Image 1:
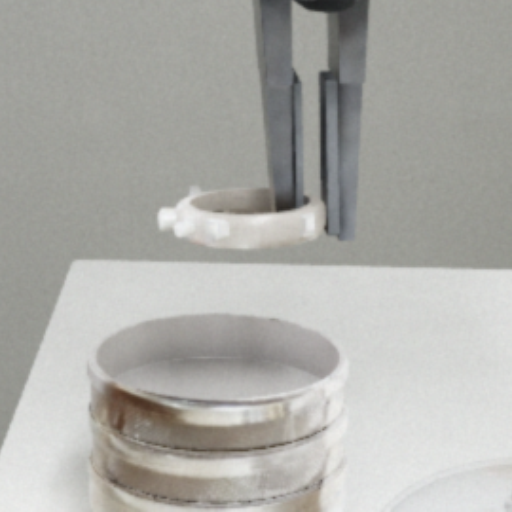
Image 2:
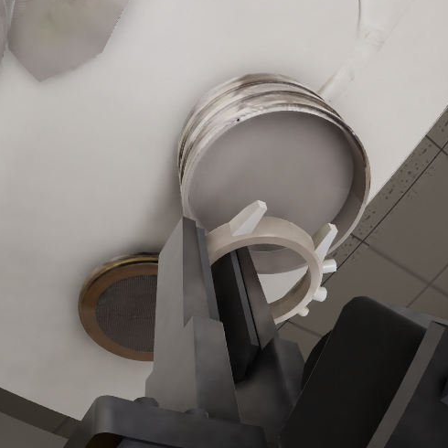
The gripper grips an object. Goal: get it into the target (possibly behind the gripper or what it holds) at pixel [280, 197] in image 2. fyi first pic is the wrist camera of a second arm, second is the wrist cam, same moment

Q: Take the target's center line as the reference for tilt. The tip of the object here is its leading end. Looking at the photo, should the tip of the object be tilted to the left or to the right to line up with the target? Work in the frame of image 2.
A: To the left.
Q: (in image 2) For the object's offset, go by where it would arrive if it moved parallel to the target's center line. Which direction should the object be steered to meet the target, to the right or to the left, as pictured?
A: It should be steered to the right.
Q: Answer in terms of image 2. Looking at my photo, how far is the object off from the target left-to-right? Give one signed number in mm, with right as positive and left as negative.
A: -16.3 mm
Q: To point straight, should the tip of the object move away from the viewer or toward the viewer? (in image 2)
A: away
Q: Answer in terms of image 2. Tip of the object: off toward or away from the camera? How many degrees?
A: Toward, 4°
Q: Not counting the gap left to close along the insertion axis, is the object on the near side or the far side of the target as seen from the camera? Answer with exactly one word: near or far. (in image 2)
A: far
